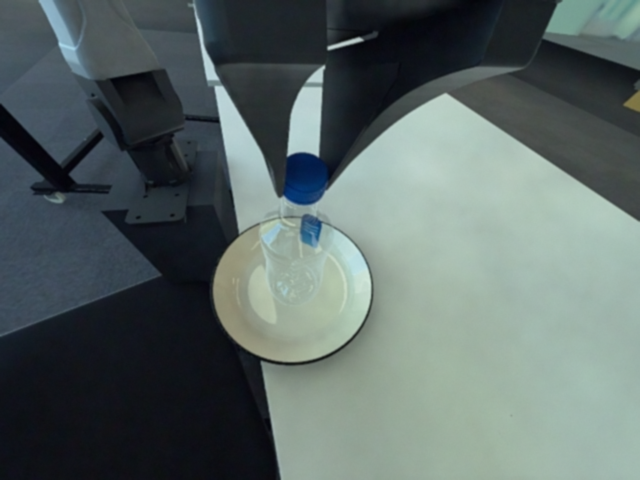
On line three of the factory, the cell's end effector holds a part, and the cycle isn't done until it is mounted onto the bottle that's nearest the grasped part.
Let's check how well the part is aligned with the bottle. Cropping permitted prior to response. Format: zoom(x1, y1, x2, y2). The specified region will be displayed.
zoom(250, 140, 350, 240)
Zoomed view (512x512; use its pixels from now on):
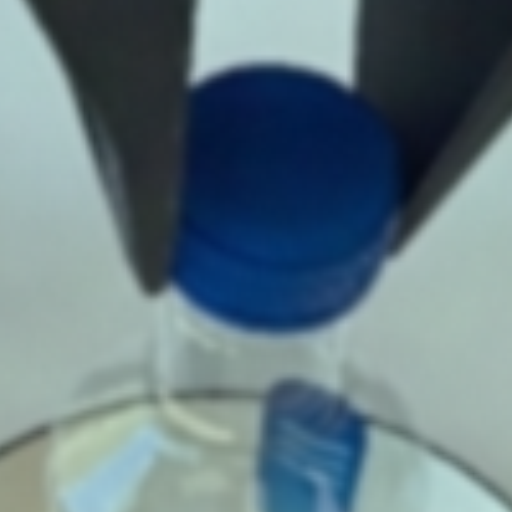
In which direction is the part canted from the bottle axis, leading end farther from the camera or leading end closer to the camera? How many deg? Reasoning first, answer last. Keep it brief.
Leading end at (269, 235)
10 mm back along its center line: (278, 187)
If it were straight, that would be at (274, 173)
The difference has a component of 11.6 px closer to the camera
At about 4.86 px/mm, that's 11.6 / 4.86 = 2.4 mm
Its top leans asin(2.4 / 10) = 14° that way, so its leading end points farther from the camera
Final answer: Farther, 14 degrees
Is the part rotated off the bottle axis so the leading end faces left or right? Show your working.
Leading end at (269, 235)
10 mm back along its center line: (278, 187)
If it were straight, that would be at (274, 173)
The difference has a component of 4.8 px right
At about 7.82 px/mm, that's 4.8 / 7.82 = 0.6 mm
Its top leans asin(0.6 / 10) = 3° that way, so its leading end points left
Final answer: Left
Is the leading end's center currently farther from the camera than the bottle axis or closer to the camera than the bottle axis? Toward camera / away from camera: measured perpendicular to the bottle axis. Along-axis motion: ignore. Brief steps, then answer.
Leading end at (269, 235), bottle at (255, 287)
Gap along the axis ≈ 7.2 mm
Pushed straight on, it lands at (266, 275)
Its miss has a component of 12.6 px farther from the camera
Scale that way ≈ 4.83 px/mm
Offset = 12.6 / 4.83 = 2.6 mm
Final answer: Farther
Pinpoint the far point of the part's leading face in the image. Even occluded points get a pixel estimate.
(277, 142)
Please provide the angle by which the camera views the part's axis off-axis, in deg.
37 degrees
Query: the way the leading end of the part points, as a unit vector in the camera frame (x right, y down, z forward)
[-0.18, 0.38, 0.91]
